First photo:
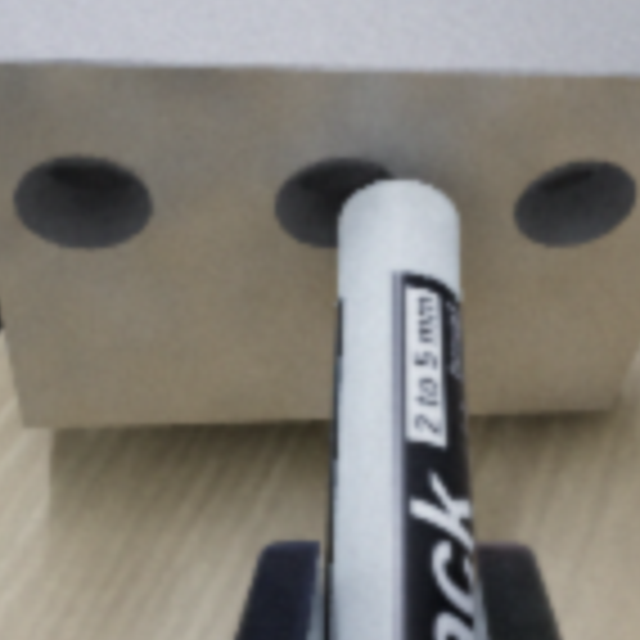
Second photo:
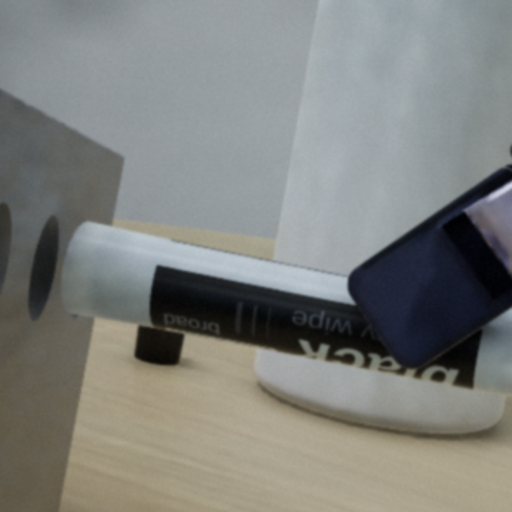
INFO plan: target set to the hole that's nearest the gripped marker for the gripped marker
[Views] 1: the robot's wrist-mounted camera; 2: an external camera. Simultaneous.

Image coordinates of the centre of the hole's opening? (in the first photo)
(339, 205)

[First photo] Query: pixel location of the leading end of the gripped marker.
(398, 220)

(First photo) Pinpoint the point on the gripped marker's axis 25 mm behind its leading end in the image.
(399, 354)

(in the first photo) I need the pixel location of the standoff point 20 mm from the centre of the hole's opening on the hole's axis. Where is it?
(351, 305)

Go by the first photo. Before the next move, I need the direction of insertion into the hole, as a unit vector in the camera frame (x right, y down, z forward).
[-0.10, -0.63, 0.77]

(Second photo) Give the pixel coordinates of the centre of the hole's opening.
(44, 268)

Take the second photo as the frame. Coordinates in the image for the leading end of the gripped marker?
(78, 267)

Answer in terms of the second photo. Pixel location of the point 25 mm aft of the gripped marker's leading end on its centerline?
(199, 291)

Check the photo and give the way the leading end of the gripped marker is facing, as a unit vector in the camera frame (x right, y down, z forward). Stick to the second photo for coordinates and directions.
[-0.98, -0.19, 0.10]

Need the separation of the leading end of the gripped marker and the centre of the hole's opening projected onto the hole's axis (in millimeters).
4.6 mm

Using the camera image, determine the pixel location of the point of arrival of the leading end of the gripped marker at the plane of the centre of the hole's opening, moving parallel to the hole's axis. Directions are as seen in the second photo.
(54, 262)

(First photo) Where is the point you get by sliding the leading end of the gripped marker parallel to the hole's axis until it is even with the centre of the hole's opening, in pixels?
(394, 199)

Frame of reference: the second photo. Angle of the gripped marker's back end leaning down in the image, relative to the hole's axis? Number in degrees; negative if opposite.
0

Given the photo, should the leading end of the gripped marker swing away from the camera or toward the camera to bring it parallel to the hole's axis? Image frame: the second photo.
Toward

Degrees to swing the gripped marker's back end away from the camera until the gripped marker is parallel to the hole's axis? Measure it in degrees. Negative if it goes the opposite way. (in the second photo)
8

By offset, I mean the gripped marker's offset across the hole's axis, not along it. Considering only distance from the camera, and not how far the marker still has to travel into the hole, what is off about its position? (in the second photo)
It is too far from the camera

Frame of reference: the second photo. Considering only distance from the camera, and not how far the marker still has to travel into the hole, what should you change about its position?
Move it closer to the camera
